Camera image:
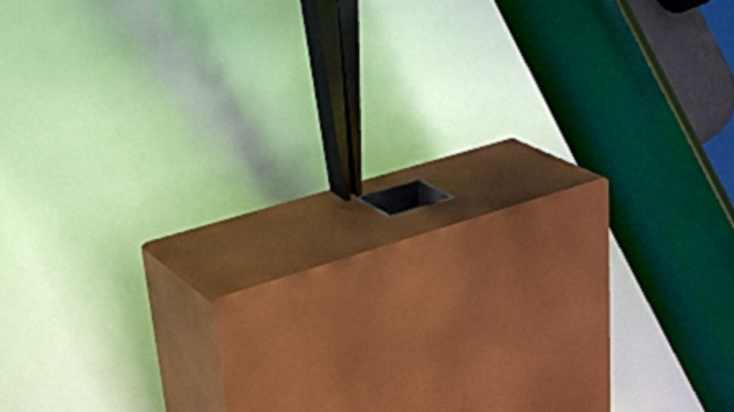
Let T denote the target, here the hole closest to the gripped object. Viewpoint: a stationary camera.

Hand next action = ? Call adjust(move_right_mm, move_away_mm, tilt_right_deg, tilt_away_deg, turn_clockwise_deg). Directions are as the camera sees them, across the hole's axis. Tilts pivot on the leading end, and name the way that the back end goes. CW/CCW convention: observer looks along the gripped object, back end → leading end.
adjust(8.7, 0.8, 0, 4, 1)
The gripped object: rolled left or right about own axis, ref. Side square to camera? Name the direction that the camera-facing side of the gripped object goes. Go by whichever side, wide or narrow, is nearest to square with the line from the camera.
right
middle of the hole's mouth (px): (404, 197)
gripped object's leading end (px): (346, 193)
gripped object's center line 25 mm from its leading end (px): (332, 35)
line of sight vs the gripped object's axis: 65°
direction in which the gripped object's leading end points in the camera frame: [0.06, 0.88, 0.47]
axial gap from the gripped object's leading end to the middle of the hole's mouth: 1.7 mm
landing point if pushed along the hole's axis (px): (347, 204)
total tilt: 4°
